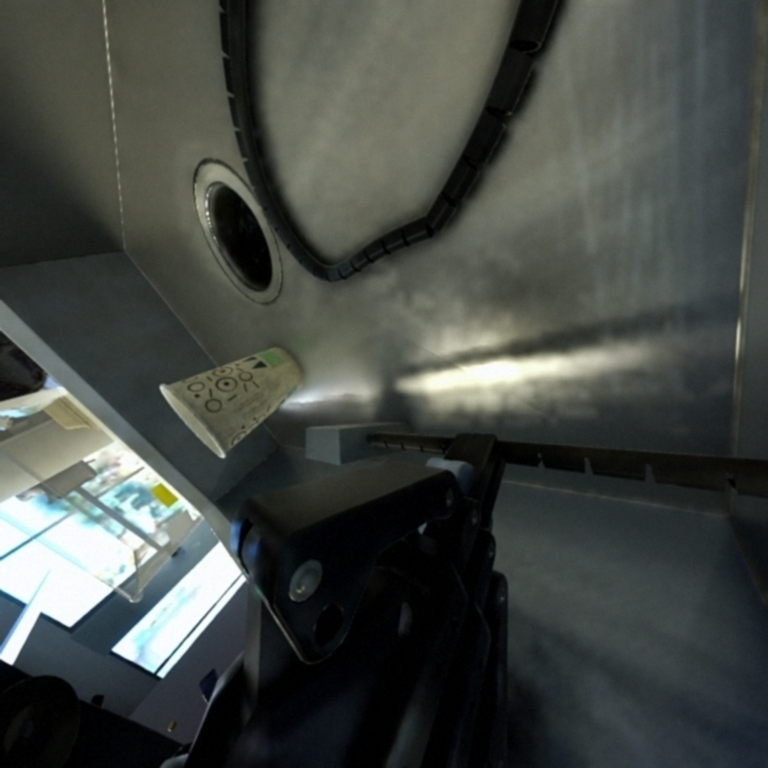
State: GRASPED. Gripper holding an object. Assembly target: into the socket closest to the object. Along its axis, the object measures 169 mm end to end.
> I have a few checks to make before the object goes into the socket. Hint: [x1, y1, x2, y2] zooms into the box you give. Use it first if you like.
[330, 380, 430, 480]
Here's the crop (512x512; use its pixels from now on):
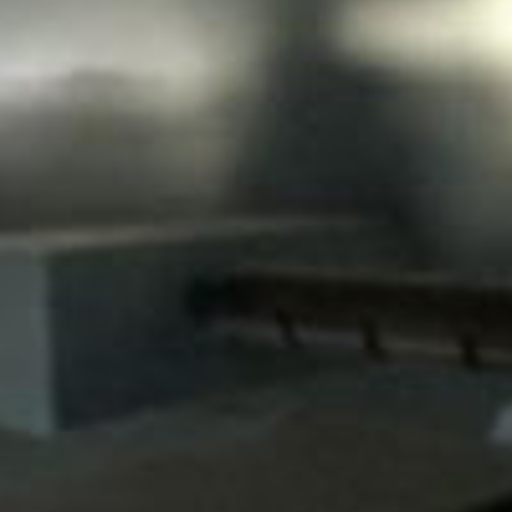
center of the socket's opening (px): (214, 300)
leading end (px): (234, 300)
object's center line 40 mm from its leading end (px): (450, 322)
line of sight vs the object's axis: 43 degrees
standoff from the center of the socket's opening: 7.4 mm
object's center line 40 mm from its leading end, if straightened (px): (454, 315)
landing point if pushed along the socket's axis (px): (200, 298)
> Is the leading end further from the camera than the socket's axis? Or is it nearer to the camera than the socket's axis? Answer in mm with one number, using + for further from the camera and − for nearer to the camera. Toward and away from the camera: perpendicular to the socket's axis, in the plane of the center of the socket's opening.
-3.0
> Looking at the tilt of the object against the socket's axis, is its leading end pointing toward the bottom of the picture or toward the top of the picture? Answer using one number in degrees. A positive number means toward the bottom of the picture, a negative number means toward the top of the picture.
-1
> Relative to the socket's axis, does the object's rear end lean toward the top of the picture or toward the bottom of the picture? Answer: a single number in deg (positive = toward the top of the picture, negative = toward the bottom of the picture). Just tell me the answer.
-1
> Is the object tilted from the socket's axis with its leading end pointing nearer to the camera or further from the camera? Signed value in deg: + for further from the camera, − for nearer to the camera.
1
